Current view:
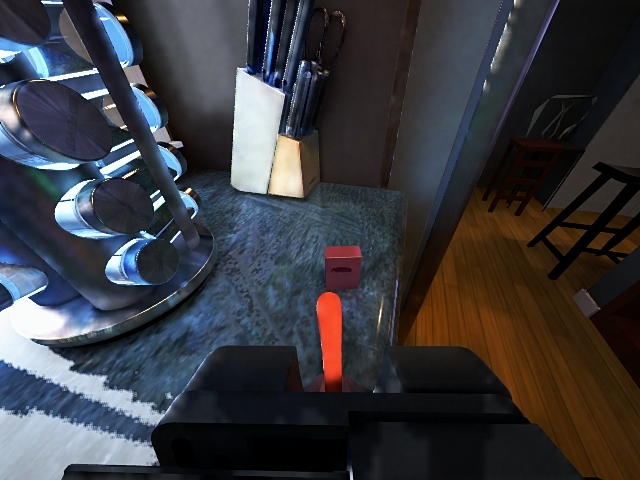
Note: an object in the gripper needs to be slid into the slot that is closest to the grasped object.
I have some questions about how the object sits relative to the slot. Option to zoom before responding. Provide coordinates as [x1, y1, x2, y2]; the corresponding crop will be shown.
[240, 250, 400, 410]
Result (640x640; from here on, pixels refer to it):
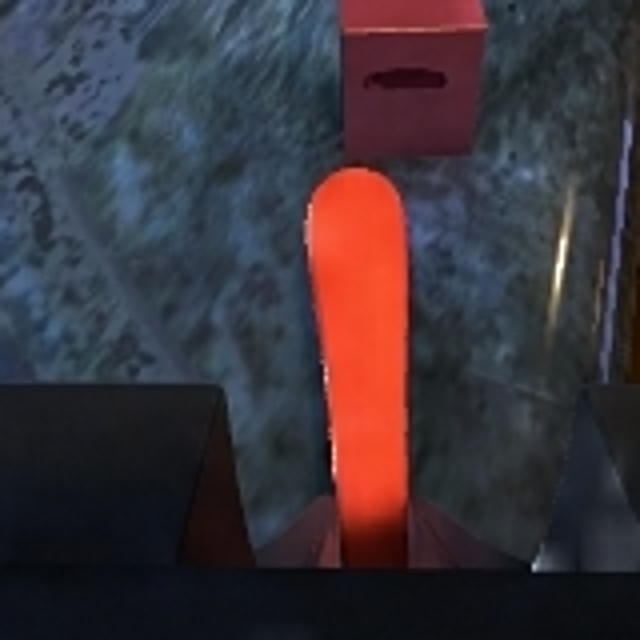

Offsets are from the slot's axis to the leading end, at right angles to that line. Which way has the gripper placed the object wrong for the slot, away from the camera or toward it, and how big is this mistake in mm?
Toward the camera, 4.4 mm.

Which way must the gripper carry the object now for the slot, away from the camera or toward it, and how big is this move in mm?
Away from the camera, 4.4 mm.

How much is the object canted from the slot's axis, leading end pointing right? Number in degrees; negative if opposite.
0

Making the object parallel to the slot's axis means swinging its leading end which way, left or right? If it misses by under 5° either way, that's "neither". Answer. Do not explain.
neither
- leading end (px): [354, 173]
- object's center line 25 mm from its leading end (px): [361, 268]
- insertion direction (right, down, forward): [-0.02, -0.61, 0.79]
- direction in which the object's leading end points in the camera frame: [-0.02, -0.62, 0.79]
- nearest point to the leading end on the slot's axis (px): [419, 179]
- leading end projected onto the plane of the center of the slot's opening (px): [348, 73]
